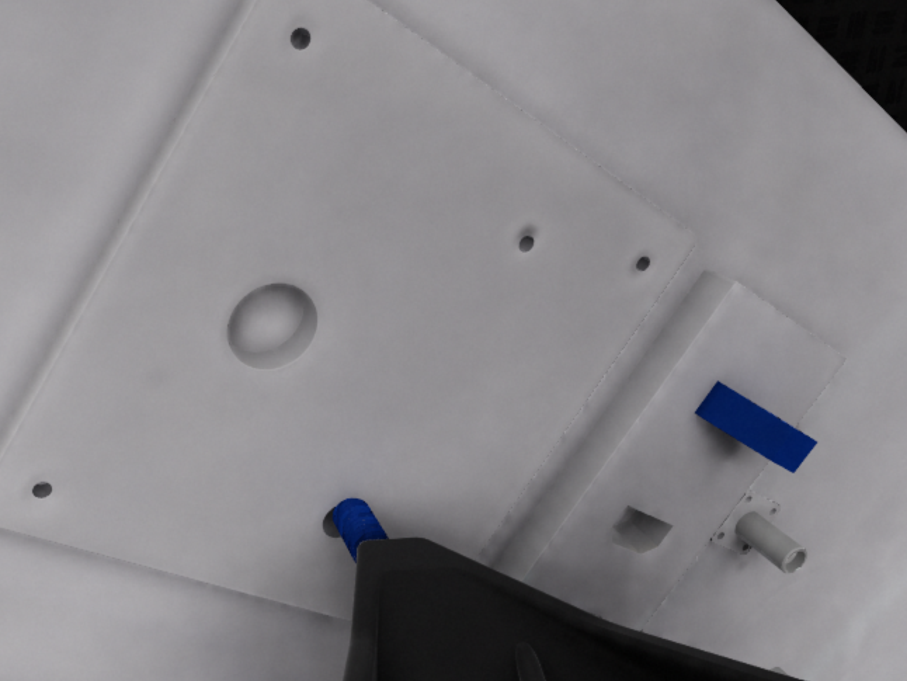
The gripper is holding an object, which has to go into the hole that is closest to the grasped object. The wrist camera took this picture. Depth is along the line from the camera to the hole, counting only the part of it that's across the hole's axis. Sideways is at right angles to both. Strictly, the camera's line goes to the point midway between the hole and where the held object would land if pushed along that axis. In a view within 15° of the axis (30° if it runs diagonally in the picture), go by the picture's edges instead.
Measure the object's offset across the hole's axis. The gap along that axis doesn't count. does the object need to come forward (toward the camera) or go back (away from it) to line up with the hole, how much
back, 2.1 mm
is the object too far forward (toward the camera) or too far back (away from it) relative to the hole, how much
too far forward, 2.1 mm
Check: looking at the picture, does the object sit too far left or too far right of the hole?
Too far right
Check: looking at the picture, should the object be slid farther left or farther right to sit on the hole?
Farther left
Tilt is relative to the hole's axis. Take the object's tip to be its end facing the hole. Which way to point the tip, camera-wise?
Toward the camera.
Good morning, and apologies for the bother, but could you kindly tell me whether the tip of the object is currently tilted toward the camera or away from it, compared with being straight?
Away
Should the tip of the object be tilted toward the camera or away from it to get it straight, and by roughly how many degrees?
Toward the camera, 8°
